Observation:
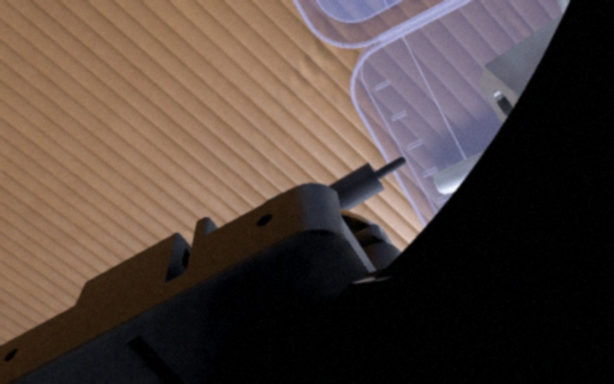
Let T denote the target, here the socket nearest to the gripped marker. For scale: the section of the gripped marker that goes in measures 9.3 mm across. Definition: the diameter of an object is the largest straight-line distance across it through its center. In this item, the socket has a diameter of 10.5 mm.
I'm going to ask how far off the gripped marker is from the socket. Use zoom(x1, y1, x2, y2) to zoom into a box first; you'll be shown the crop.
zoom(300, 0, 590, 290)
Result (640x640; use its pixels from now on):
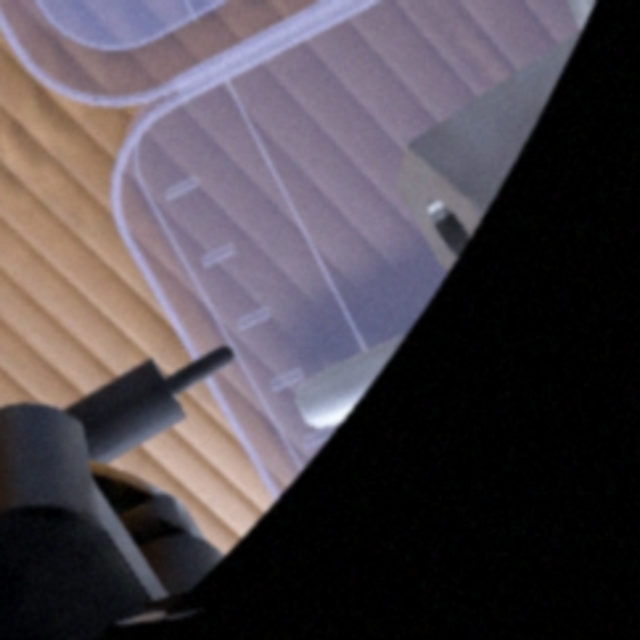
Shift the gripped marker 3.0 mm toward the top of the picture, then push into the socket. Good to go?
No. That move goes the wrong way. Swing the gripped marker's rear end 3 degrees toward the bottom of the picture and 5 degrees nearer to the camera, pivoting on its leading end. Shift the gripped marker 3.0 mm toward the bottom of the picture. Then guide it straight in.
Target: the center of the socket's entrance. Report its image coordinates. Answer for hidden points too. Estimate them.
(453, 233)
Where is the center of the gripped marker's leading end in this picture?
(233, 350)
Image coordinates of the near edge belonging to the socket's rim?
(464, 227)
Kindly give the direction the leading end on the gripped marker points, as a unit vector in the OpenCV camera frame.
[0.85, -0.51, -0.12]
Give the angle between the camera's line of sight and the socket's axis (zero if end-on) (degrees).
73 degrees
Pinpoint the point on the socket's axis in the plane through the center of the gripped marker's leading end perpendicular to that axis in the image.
(246, 369)
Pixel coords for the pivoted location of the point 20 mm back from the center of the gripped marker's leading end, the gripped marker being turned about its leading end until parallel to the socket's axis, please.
(104, 435)
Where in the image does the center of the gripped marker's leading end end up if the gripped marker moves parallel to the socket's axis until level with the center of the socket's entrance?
(440, 214)
